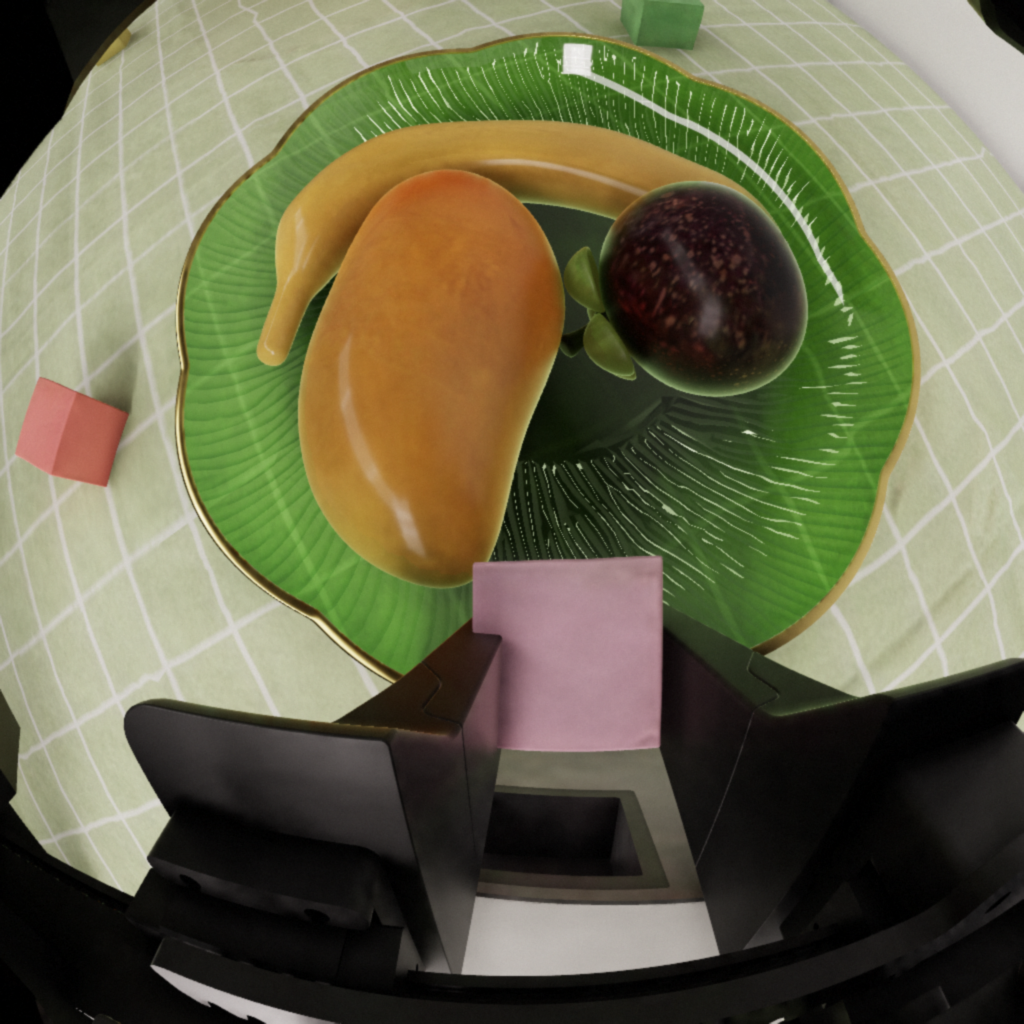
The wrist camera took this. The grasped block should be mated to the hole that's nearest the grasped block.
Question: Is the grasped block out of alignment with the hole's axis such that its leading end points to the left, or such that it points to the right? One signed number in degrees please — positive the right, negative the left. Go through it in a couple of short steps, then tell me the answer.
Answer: Leading end at (575, 726)
30 mm back along its center line: (573, 582)
If it were straight, that would be at (588, 583)
The difference has a component of 14.5 px to the left
At about 4.95 px/mm, that's 14.5 / 4.95 = 2.9 mm
Its back end leans asin(2.9 / 30) = 6° that way, so its leading end points to the right
Final answer: 6

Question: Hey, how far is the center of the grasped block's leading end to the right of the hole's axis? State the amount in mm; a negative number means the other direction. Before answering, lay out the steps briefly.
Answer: Leading end at (575, 726), hole at (550, 829)
Gap along the axis ≈ 23.7 mm
Pushed straight in, it lands at (564, 825)
Its miss has a component of 13.1 px to the right
Scale that way ≈ 4.67 px/mm
Offset = 13.1 / 4.67 = 2.8 mm
Final answer: 2.8

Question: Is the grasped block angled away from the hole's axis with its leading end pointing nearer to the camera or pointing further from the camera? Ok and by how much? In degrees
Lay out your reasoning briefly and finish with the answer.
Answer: If it were straight, the grasped block would be seen about 72° from end-on
It's seen about 74° from end-on
Its back end leans 74 - 72 = 2° further from the camera, so its leading end points nearer to the camera
Final answer: nearer, 2°

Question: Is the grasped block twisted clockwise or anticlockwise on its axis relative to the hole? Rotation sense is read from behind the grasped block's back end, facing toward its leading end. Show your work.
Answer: Across its leading end, its midline runs from (497, 724) to (656, 725)
Matched to the hole, that would run from (495, 727) to (654, 722)
So it's rolled about 9° clockwise
Final answer: clockwise

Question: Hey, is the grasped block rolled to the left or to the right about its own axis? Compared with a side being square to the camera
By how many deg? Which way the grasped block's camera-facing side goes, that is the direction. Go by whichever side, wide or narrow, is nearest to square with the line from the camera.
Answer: left, 6°

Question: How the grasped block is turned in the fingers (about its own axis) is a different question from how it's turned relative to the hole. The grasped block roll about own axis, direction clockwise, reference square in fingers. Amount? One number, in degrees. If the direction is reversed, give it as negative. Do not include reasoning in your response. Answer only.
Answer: 12

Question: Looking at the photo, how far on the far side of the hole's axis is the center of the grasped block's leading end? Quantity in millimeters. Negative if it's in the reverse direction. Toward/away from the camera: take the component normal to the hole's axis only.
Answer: 2.5

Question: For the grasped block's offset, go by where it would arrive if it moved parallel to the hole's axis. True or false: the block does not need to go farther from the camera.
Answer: True

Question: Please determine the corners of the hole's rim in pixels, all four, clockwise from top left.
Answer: (479, 788), (620, 797), (644, 876), (454, 864)

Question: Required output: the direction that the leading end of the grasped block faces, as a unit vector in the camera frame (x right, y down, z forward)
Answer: [0.02, 0.99, -0.15]

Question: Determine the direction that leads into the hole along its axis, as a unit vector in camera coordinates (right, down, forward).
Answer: [-0.08, 0.99, -0.10]
